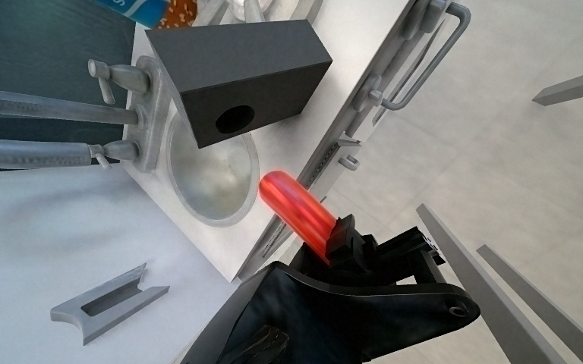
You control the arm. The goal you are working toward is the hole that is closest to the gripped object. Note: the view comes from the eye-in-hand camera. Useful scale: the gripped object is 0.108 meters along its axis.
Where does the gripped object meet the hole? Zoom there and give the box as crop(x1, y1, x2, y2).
crop(120, 100, 380, 360)
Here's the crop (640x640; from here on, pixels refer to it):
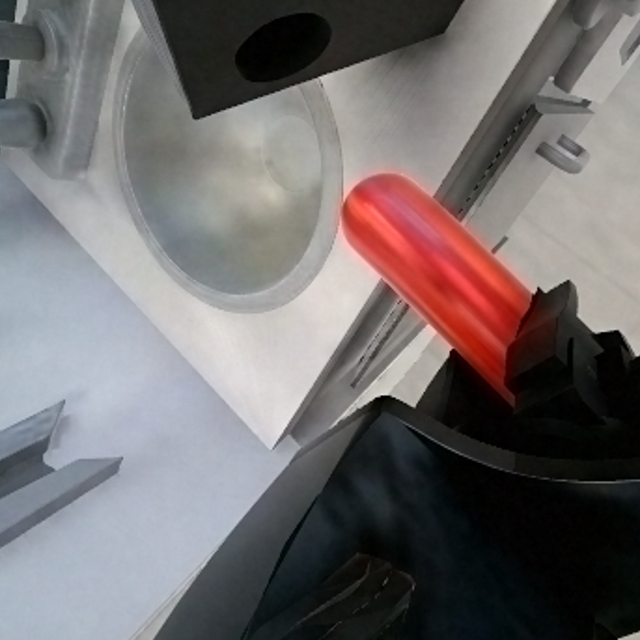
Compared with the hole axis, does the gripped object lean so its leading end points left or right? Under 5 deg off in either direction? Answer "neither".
Left
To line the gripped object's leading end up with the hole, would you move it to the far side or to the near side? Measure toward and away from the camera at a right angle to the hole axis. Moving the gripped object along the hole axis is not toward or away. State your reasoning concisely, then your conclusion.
Leading end at (355, 186), hole at (285, 50)
Gap along the axis ≈ 37.9 mm
Pushed straight in, it lands at (290, 73)
Its miss has a component of 23.1 px to the far side
Scale that way ≈ 1.8 px/mm
Offset = 23.1 / 1.8 = 12.8 mm
=> Near side
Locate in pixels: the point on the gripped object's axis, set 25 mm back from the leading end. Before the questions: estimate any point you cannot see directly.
(418, 249)
